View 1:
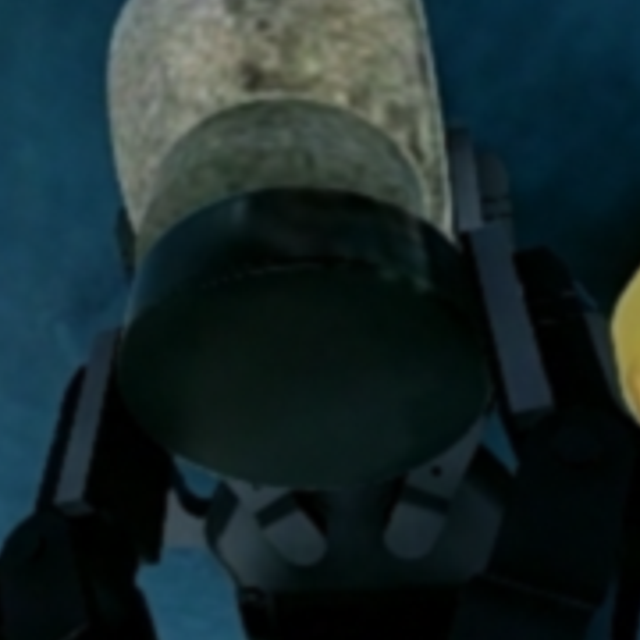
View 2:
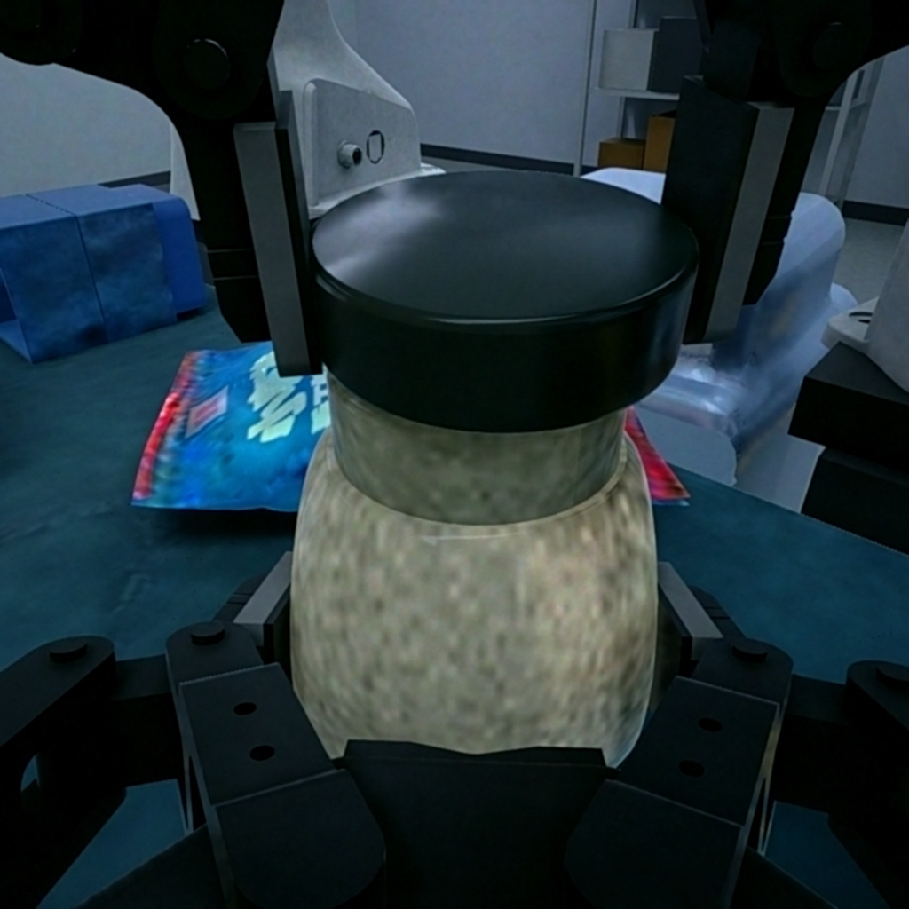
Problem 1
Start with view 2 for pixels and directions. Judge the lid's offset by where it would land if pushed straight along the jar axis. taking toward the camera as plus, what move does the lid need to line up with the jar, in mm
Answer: -3.6 mm
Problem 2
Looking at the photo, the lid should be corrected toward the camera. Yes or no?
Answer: No
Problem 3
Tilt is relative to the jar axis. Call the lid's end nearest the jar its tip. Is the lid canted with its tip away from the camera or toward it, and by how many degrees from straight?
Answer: Tip away from the camera, 7°
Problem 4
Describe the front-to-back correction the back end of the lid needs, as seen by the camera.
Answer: Leaning away from the camera
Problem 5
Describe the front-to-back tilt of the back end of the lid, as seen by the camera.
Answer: Leaning toward the camera
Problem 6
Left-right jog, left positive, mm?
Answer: 3.1 mm
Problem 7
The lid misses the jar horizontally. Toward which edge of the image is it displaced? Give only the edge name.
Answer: right
